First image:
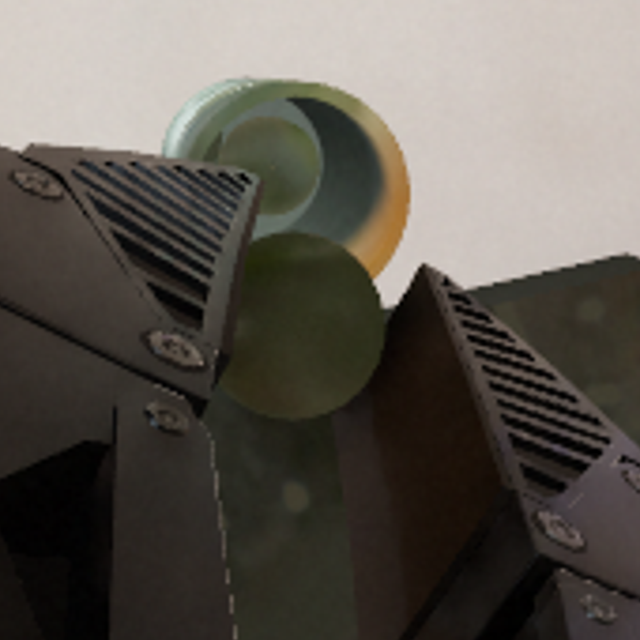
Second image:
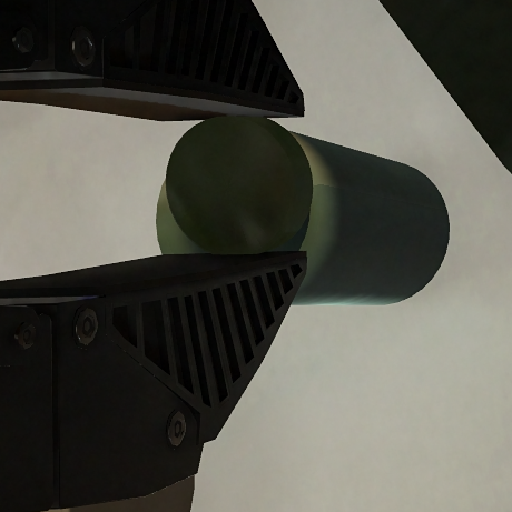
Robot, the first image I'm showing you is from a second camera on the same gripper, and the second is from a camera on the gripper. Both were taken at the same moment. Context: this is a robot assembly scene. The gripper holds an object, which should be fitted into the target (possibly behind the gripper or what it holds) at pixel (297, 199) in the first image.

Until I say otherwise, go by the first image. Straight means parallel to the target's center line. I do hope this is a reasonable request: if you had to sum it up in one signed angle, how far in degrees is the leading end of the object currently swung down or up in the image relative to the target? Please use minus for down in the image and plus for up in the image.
-6°
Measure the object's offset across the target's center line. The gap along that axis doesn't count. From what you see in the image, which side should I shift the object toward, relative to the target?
The right
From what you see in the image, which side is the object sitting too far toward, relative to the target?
The left
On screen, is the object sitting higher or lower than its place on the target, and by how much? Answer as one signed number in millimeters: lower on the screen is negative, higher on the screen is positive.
-15.0 mm
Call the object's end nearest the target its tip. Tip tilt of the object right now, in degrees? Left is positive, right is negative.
-12°
